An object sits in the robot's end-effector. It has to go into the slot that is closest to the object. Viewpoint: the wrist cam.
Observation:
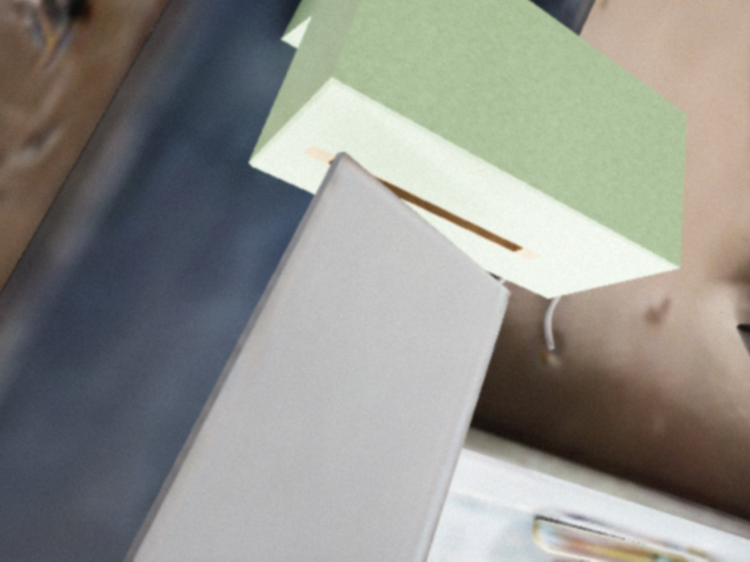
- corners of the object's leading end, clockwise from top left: [335, 151], [344, 149], [514, 284], [505, 284]

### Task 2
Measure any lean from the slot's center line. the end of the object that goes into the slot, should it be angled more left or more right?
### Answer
left
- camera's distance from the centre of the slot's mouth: 11.9 cm
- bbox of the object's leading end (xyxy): [335, 149, 514, 284]

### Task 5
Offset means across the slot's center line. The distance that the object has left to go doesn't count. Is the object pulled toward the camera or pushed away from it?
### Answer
pulled
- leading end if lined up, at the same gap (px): [419, 260]

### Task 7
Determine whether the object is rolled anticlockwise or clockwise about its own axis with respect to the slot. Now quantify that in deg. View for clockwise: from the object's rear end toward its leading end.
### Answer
14° clockwise

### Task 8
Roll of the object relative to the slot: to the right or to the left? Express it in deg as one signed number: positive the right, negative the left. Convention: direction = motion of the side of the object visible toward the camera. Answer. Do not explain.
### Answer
14
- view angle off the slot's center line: 65°
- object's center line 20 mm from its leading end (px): [387, 348]
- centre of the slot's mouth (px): [433, 208]
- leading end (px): [435, 225]
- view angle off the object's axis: 67°
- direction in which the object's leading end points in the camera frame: [0.29, -0.83, 0.48]
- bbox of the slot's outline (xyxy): [327, 156, 524, 252]
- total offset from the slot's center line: 16.8 mm
